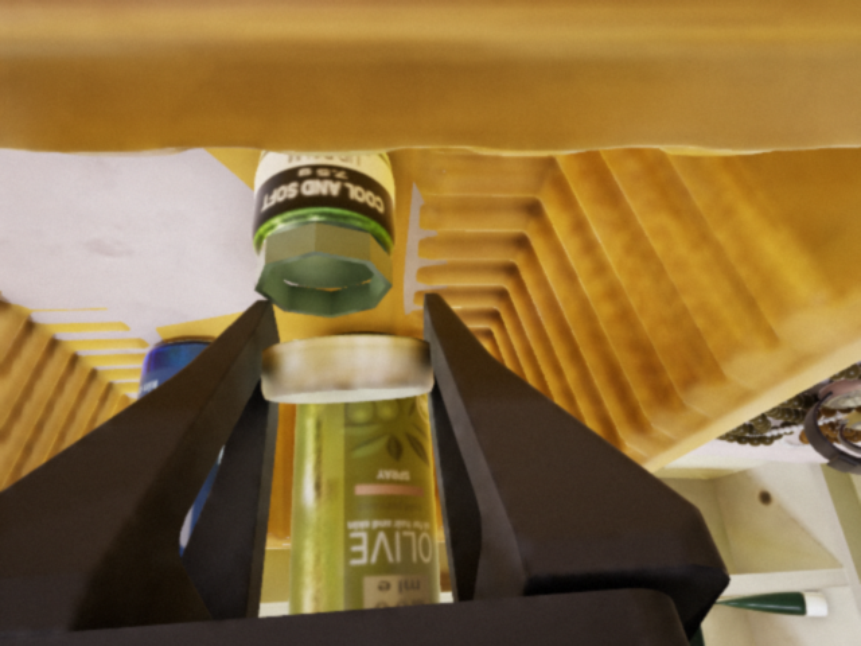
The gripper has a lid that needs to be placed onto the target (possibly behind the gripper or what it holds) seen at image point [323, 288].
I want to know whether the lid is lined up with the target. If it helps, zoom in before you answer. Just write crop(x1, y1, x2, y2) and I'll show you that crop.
crop(200, 140, 490, 430)
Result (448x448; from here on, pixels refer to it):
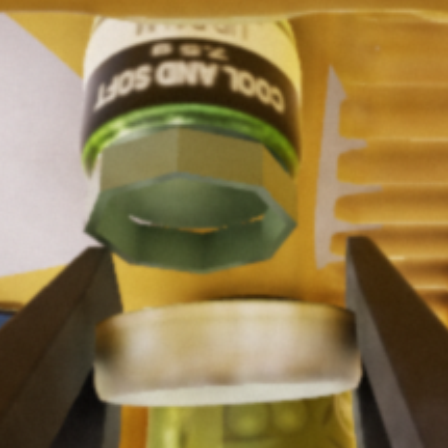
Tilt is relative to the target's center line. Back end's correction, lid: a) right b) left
b
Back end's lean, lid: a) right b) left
a
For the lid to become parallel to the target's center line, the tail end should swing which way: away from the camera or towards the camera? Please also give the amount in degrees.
14 deg towards
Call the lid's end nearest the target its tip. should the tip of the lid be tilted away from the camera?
yes
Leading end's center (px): [228, 322]
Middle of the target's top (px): [191, 229]
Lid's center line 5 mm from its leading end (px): [230, 362]
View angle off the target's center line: 62 deg
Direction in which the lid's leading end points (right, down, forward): [-0.06, -0.98, 0.19]
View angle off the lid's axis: 81 deg
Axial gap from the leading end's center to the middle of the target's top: 12.9 mm
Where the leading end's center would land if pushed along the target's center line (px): [228, 231]
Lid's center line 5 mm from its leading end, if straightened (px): [228, 360]
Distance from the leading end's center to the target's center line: 4.8 mm
